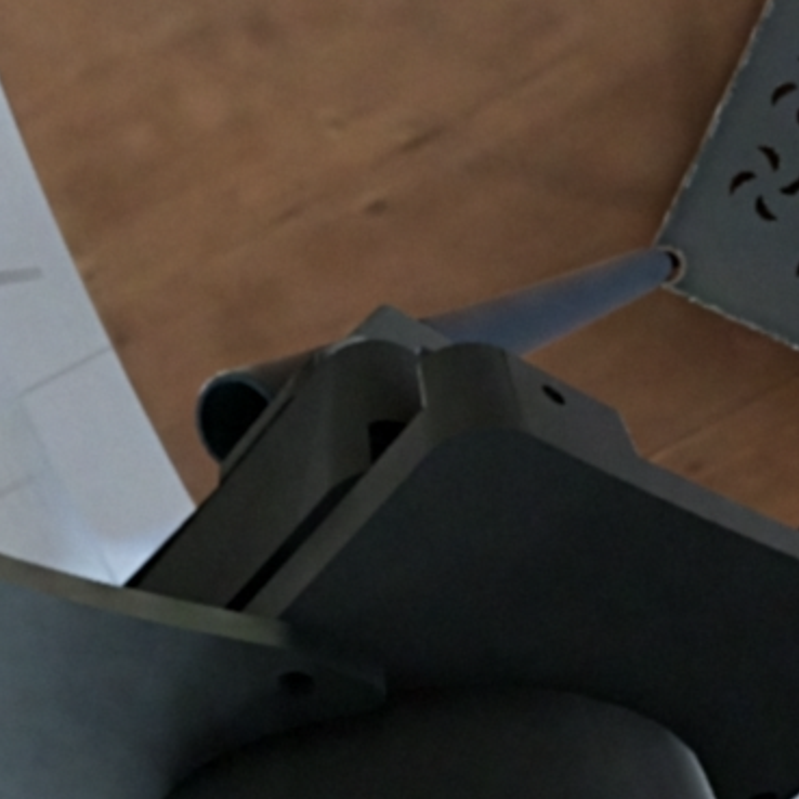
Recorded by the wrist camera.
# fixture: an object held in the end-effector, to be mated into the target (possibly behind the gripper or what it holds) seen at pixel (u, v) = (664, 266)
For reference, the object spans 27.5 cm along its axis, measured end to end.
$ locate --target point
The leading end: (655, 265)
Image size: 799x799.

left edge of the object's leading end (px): (638, 264)
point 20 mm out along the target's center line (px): (662, 270)
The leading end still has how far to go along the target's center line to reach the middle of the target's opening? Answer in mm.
Unclear when looking along the axis: about 25 to 71 mm. A side view would settle it.
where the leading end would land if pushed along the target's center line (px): (659, 258)
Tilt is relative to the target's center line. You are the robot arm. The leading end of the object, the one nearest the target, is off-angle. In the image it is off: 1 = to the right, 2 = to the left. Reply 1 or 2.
1
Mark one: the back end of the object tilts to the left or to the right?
left
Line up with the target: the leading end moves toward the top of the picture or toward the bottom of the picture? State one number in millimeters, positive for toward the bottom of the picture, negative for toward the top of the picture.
3.4
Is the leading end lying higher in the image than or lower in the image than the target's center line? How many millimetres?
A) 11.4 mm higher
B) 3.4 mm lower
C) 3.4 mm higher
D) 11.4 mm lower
C
